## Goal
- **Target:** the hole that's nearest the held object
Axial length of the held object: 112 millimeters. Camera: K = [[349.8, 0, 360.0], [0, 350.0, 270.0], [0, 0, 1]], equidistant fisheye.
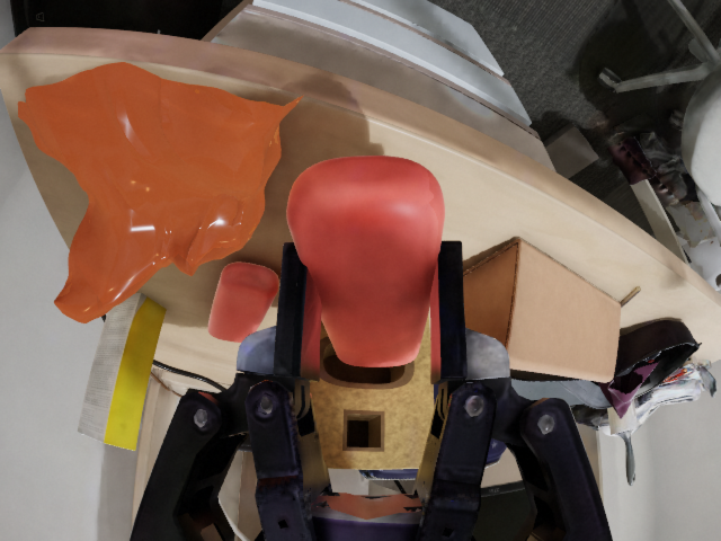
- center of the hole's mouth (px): (365, 361)
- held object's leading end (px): (377, 345)
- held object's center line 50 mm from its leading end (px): (373, 300)
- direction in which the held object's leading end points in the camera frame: [0.07, 0.52, 0.85]
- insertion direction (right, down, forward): [-0.19, 0.50, 0.84]
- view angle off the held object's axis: 19°
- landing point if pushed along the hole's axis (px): (374, 349)
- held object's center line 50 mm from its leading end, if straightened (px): (409, 302)
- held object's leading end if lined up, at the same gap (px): (367, 357)
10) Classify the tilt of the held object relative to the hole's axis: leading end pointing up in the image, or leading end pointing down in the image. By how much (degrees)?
down, 1°
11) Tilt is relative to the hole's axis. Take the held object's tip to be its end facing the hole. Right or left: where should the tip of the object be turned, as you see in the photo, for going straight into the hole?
left
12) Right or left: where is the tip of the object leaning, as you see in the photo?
right
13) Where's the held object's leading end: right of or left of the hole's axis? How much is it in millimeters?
right, 4.7 mm
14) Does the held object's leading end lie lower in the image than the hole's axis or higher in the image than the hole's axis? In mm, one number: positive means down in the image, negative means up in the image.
-6.5
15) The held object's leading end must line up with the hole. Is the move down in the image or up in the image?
down
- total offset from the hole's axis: 8.0 mm
